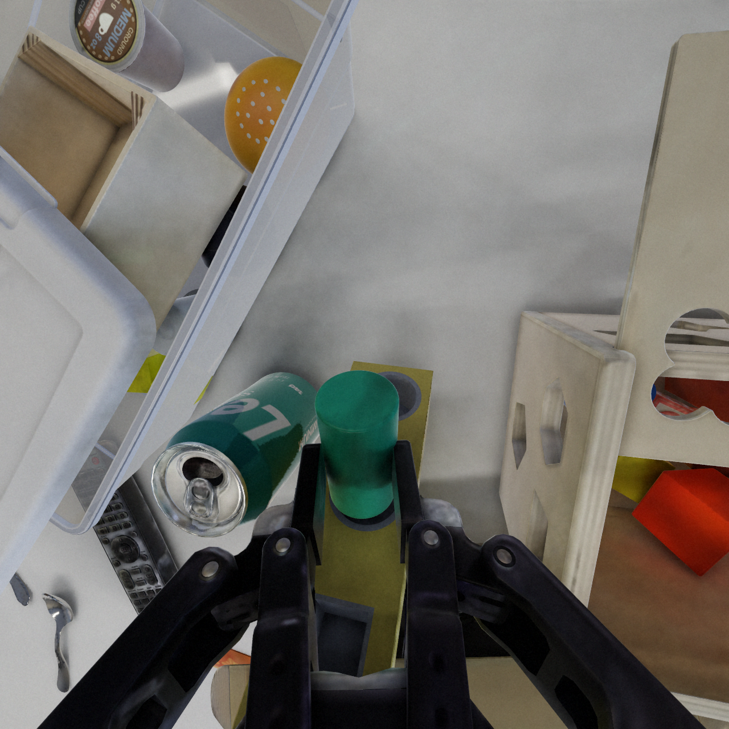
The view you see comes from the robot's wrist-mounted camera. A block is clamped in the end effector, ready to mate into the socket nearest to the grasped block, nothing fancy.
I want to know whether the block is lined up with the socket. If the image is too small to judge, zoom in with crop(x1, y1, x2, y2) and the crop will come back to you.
crop(270, 380, 460, 570)
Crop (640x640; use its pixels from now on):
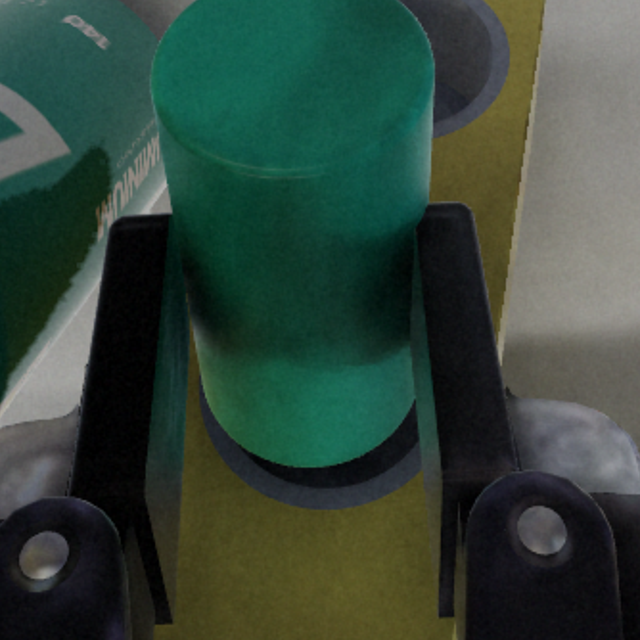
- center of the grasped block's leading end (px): [311, 364]
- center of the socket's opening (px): [327, 375]
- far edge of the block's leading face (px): [298, 271]
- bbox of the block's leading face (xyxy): [202, 270, 421, 471]
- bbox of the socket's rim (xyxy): [218, 275, 438, 488]
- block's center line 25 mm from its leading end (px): [303, 255]
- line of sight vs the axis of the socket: 24.2°
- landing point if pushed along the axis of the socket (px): [314, 380]
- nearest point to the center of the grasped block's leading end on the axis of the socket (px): [325, 359]

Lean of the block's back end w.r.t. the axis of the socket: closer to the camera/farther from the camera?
farther

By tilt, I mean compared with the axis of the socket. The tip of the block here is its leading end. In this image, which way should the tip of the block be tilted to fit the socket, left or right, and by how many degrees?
Right, 2.3 degrees

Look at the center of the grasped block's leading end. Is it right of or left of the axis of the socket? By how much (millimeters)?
2 mm left

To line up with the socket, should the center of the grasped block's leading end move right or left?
right

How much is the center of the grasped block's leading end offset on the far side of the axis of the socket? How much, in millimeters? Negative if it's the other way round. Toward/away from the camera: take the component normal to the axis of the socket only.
0
